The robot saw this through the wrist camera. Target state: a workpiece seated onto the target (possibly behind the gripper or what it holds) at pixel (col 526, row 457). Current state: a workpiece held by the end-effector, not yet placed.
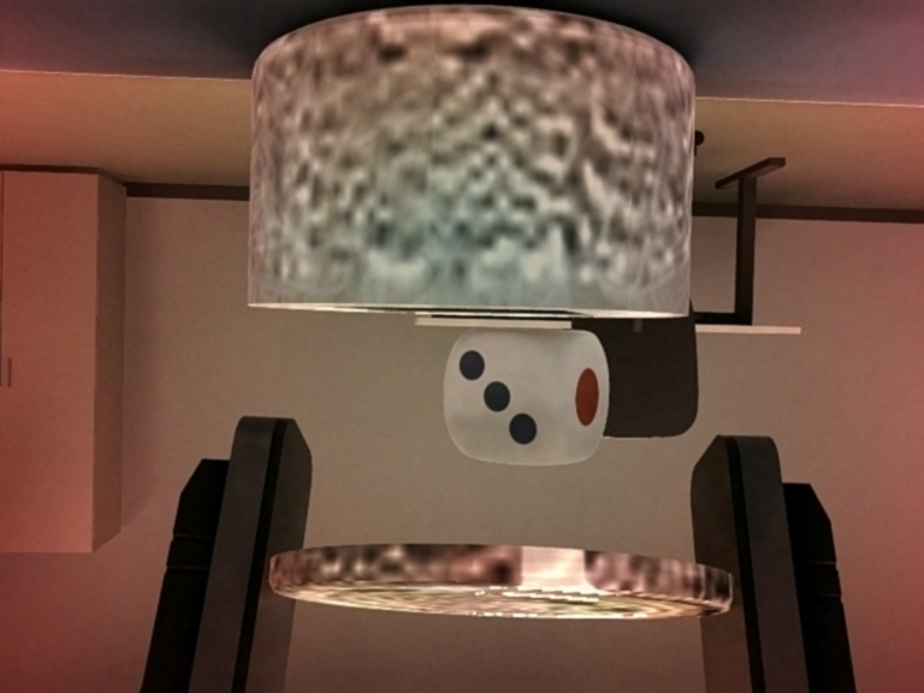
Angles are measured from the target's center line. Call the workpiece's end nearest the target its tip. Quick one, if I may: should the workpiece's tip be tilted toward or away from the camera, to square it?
Toward
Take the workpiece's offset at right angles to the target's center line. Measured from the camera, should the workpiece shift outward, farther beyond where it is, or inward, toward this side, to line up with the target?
Outward
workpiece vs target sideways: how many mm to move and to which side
3.3 mm, right
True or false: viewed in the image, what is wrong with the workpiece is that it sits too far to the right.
False
